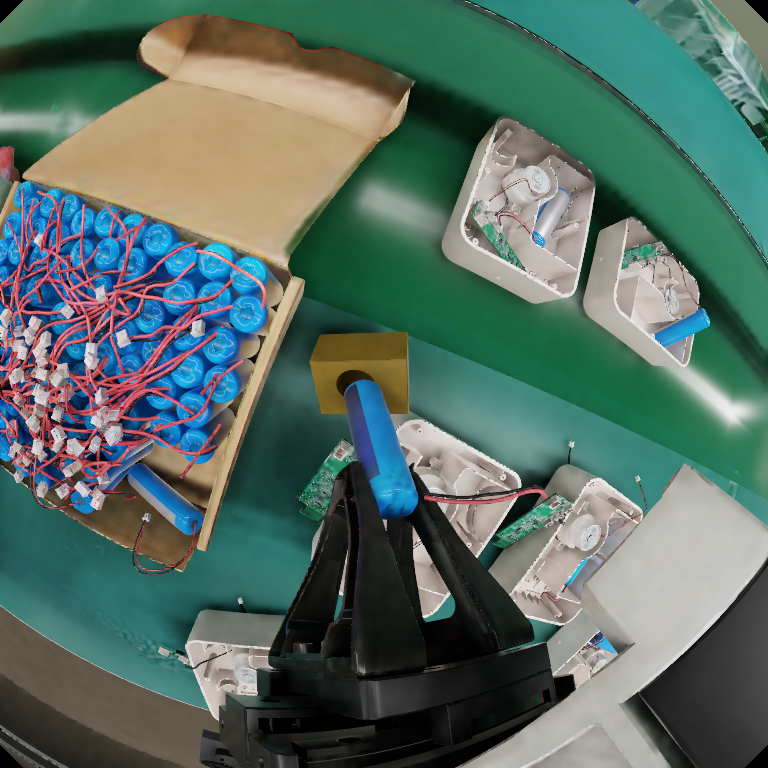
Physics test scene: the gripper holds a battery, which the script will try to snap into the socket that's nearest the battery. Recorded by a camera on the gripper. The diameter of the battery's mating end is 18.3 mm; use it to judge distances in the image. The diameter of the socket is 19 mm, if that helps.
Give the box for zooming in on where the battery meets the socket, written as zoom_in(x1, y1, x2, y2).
zoom_in(240, 350, 410, 520)
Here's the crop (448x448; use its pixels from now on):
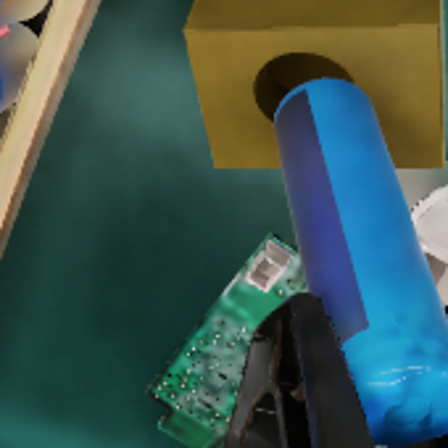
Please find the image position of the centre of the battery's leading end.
(323, 117)
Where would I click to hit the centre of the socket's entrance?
(305, 94)
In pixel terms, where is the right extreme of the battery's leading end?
(371, 118)
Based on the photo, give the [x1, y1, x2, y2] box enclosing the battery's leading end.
[273, 75, 372, 157]
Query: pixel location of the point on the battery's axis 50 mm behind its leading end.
(381, 326)
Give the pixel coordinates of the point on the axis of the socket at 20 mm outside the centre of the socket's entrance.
(290, 170)
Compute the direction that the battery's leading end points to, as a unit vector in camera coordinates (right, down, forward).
[-0.21, -0.57, 0.79]
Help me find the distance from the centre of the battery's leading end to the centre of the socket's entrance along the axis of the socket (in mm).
2.9 mm
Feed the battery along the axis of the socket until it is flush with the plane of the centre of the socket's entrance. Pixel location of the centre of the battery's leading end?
(324, 107)
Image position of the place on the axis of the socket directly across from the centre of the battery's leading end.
(303, 104)
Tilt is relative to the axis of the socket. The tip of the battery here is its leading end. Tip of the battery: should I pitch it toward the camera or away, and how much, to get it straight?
Toward, 6°
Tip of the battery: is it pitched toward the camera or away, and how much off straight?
Away, 6°
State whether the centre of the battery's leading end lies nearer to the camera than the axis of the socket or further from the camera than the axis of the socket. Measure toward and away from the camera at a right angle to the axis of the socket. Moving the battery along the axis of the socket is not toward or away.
Further
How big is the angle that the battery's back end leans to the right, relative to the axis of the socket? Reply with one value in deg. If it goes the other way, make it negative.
15
